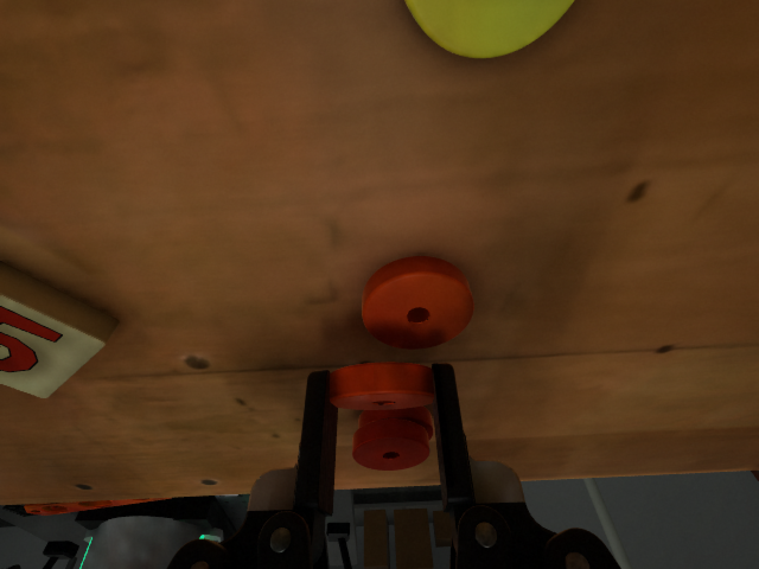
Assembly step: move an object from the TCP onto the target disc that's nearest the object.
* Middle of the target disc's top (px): [418, 315]
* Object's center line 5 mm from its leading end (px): [382, 389]
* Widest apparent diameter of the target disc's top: 114 px
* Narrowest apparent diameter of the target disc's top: 76 px
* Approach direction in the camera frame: [-0.03, -0.67, 0.74]
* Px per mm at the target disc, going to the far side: 2.0

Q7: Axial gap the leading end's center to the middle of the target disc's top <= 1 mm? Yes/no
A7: No
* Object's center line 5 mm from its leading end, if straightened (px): [382, 387]
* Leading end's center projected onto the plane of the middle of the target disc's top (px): [381, 345]

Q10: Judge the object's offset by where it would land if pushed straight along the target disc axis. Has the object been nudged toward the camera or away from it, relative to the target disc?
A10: Away from it

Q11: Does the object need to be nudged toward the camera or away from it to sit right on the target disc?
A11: Toward it

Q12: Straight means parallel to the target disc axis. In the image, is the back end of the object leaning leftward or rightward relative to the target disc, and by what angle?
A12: Leftward, 2°

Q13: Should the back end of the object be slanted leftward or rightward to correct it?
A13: It should be slanted rightward.

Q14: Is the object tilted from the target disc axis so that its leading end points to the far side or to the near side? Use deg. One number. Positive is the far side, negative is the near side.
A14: -22

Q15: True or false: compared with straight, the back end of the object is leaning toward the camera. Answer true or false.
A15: false
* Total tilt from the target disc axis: 22°
